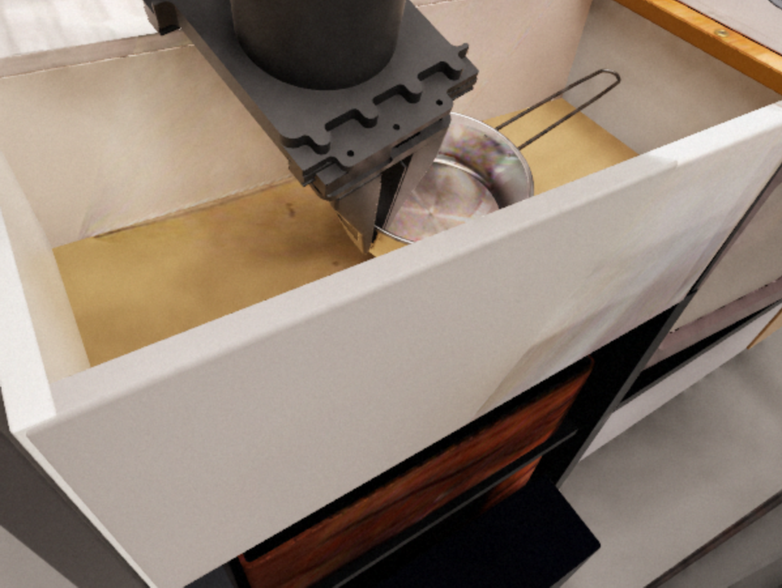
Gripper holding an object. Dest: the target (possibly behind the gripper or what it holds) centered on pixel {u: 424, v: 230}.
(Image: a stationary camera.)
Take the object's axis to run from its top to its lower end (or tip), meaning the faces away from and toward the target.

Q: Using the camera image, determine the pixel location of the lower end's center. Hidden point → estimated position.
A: [429, 213]

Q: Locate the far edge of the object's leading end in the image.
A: [437, 159]

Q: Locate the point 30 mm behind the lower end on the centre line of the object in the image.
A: [437, 173]

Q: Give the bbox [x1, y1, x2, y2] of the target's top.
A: [50, 96, 724, 512]

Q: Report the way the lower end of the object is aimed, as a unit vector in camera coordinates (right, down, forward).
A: [-0.11, 0.58, 0.80]

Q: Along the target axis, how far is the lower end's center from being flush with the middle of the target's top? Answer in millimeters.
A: 12 mm

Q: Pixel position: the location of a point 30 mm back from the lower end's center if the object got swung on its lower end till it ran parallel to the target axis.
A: [435, 169]

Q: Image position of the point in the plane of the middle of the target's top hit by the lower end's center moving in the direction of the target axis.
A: [427, 229]

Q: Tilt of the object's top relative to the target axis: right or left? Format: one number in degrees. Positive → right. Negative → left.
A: 1.8

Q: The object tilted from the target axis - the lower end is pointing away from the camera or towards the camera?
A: away
